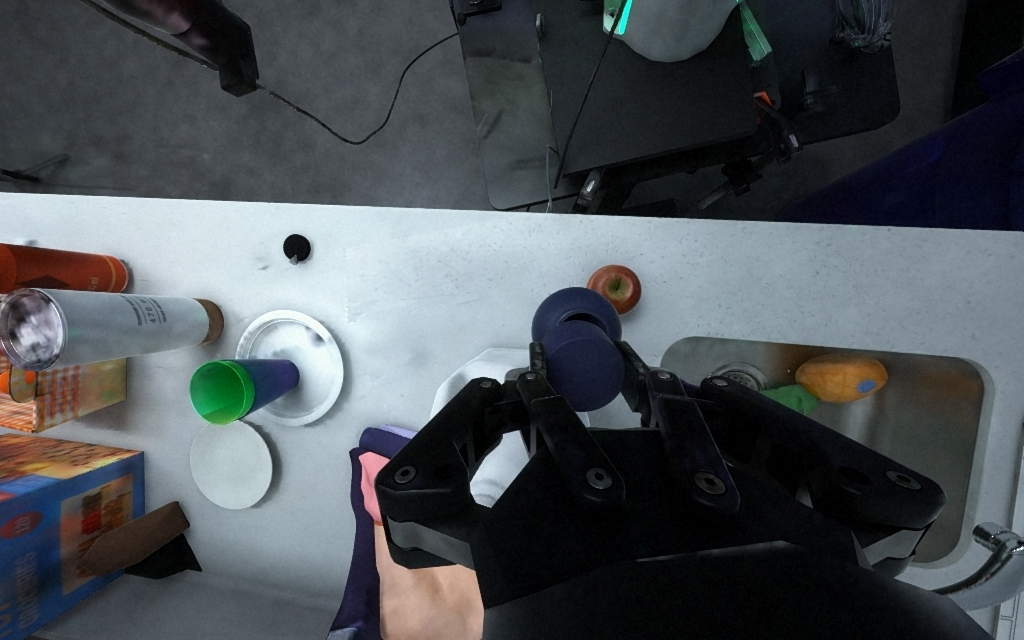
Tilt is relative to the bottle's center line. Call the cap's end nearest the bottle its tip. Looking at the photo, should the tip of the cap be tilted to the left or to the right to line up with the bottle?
To the right.

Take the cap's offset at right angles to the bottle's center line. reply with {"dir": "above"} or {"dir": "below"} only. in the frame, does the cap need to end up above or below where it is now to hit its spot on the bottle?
{"dir": "above"}

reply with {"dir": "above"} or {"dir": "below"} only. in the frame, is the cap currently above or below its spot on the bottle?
{"dir": "below"}

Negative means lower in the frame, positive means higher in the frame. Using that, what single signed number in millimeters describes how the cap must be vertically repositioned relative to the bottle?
+7 mm

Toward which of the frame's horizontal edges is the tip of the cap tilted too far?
Toward the top edge

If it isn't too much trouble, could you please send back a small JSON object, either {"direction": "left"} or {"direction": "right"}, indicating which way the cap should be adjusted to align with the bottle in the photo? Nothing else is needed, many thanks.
{"direction": "right"}

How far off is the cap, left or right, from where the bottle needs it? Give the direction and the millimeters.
7 mm left

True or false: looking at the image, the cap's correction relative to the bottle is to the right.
True
